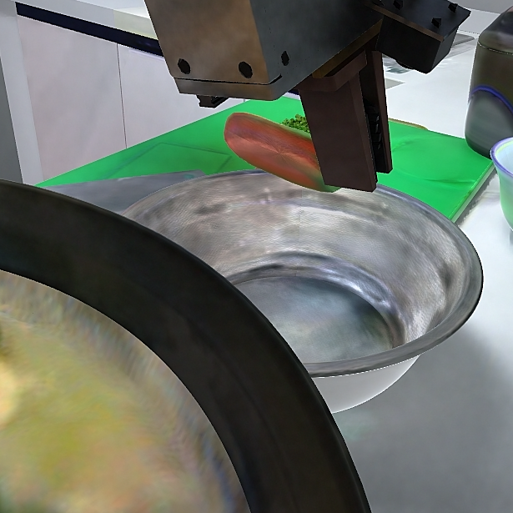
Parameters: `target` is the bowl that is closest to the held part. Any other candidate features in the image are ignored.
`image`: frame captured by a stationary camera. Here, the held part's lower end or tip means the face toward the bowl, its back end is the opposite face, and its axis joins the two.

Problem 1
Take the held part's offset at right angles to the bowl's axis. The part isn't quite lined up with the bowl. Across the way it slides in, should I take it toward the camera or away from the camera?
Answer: away
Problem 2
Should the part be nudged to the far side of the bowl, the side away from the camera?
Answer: Yes
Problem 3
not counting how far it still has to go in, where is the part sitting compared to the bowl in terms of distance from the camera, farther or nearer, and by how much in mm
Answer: nearer, 12 mm
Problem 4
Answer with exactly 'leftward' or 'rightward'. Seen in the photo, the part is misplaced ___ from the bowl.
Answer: leftward
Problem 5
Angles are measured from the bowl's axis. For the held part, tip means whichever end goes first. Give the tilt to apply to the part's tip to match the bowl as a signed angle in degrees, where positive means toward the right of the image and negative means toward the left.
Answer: +6°
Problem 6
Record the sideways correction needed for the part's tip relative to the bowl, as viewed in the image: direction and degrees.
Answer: Right, 6°
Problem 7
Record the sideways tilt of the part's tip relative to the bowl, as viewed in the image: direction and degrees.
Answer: Left, 6°
